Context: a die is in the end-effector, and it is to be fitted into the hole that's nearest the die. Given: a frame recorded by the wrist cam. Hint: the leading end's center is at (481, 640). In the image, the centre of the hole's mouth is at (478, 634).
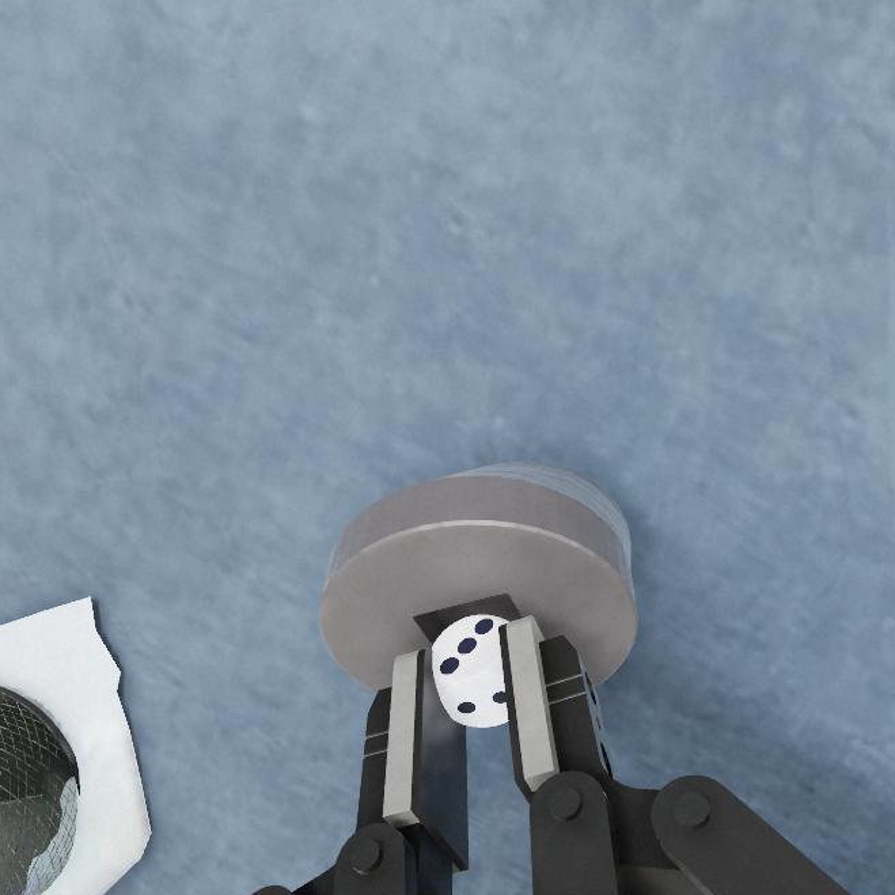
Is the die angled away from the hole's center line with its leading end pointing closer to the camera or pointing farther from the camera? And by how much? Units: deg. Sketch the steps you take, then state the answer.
Leading end at (481, 640)
10 mm back along its center line: (482, 677)
If it were straight, that would be at (480, 680)
The difference has a component of 3.0 px closer to the camera
At about 2.79 px/mm, that's 3.0 / 2.79 = 1.1 mm
Its back end leans asin(1.1 / 10) = 6° that way, so its leading end points farther from the camera
So: 6° farther

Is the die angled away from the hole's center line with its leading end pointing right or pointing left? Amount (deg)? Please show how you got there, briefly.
Leading end at (481, 640)
10 mm back along its center line: (482, 677)
If it were straight, that would be at (480, 680)
The difference has a component of 2.5 px right
At about 4.88 px/mm, that's 2.5 / 4.88 = 0.5 mm
Its back end leans asin(0.5 / 10) = 3° that way, so its leading end points left
So: 3° left

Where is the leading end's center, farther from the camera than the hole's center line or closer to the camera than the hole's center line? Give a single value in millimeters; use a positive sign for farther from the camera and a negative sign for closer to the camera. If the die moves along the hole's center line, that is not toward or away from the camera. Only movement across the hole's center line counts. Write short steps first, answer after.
Leading end at (481, 640), hole at (478, 634)
Gap along the axis ≈ 5.0 mm
Pushed straight in, it lands at (481, 622)
Its miss has a component of 12.5 px closer to the camera
Scale that way ≈ 2.79 px/mm
Offset = 12.5 / 2.79 = 4.5 mm
So: -4.5

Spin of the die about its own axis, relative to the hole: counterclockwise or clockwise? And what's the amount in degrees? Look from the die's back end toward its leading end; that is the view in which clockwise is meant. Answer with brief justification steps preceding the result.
Across its leading end, its midline runs from (446, 651) to (516, 629)
Matched to the hole, that would run from (446, 651) to (516, 629)
So it's rolled about 0°
So: 0°

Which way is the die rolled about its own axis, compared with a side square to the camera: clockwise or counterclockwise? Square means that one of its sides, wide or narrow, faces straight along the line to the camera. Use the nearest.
Counterclockwise

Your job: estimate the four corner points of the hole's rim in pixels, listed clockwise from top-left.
(411, 616), (507, 592), (542, 652), (452, 672)

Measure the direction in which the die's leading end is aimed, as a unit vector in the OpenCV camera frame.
[-0.05, -0.61, 0.79]

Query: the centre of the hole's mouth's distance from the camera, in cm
17.7 cm
